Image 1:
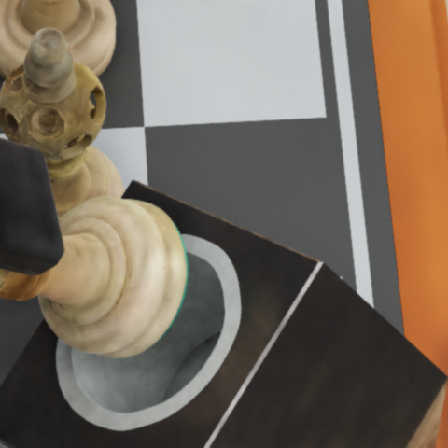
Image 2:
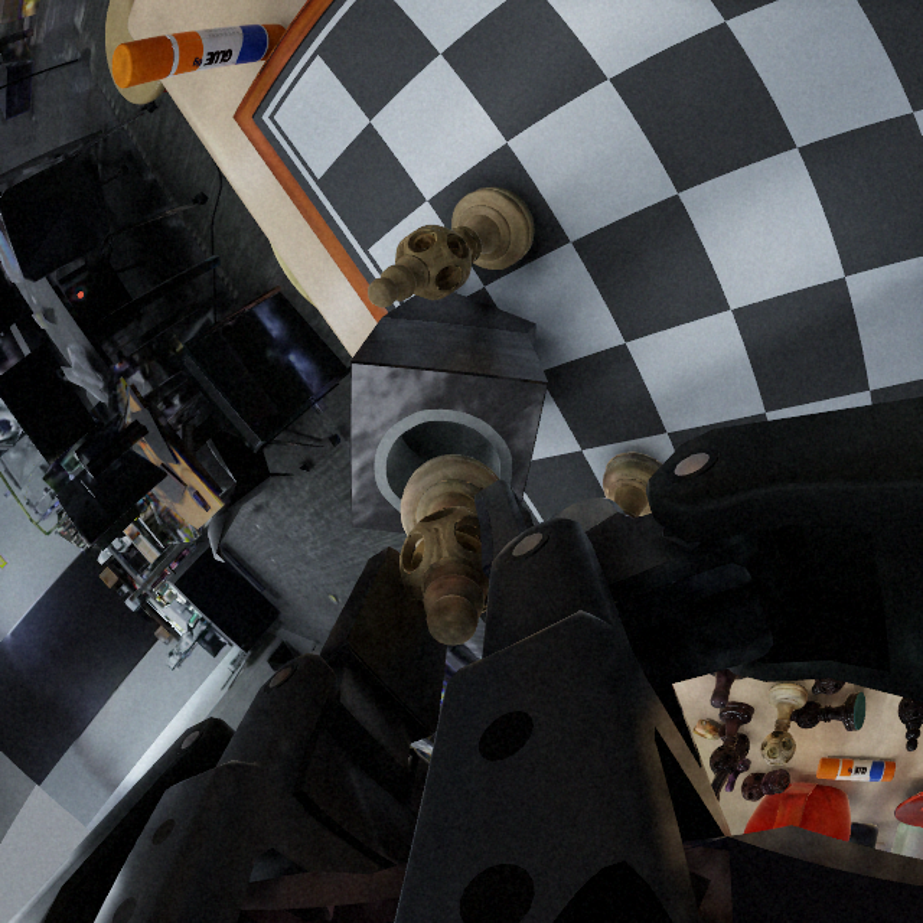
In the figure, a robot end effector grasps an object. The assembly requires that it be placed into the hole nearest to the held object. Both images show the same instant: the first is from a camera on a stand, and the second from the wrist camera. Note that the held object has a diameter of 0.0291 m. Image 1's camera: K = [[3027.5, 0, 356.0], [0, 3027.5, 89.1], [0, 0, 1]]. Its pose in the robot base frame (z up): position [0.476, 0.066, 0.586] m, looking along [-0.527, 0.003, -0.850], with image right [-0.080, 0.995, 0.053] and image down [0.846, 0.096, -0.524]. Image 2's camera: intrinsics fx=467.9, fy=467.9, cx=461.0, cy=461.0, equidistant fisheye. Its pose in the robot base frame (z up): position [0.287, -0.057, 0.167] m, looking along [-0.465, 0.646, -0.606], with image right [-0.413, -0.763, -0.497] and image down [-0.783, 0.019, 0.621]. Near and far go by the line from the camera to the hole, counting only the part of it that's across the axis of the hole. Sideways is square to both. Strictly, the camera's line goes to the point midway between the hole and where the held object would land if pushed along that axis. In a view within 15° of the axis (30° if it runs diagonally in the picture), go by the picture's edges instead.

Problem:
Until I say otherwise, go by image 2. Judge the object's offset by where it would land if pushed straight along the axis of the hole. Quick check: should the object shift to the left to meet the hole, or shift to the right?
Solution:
It should shift to the left.
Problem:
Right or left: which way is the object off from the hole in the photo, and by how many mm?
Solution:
Right, 3.7 mm
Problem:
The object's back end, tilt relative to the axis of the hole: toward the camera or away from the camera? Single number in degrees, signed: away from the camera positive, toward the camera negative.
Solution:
-20
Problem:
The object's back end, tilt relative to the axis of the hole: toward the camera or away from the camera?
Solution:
toward
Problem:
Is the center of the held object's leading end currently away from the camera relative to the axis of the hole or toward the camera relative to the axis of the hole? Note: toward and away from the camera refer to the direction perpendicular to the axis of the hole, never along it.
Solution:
away
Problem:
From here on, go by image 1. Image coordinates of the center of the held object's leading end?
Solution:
[131, 279]
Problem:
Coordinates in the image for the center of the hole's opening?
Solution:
[147, 329]
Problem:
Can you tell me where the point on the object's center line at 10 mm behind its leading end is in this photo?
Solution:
[94, 272]
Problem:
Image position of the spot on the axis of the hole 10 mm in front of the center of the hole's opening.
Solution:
[118, 305]
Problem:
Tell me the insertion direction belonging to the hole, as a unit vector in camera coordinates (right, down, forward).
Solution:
[0.49, 0.49, 0.72]
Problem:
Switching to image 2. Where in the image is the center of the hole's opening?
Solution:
[442, 472]
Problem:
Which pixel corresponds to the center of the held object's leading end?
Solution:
[453, 503]
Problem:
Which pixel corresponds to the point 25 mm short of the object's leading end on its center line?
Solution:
[453, 534]
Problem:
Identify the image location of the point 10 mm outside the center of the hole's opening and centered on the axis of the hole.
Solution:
[441, 492]
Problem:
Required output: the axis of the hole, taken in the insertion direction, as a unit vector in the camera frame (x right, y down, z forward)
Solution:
[0.01, -0.52, 0.86]
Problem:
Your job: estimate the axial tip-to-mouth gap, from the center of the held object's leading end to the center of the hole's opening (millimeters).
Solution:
6.4
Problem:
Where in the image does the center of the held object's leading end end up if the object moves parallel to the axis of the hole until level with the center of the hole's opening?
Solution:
[454, 490]
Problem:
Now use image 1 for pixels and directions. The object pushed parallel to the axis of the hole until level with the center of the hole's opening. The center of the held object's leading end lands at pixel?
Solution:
[150, 295]
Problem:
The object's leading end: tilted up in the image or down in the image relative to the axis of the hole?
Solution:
up
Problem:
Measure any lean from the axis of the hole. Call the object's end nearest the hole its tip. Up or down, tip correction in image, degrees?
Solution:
Down 19°
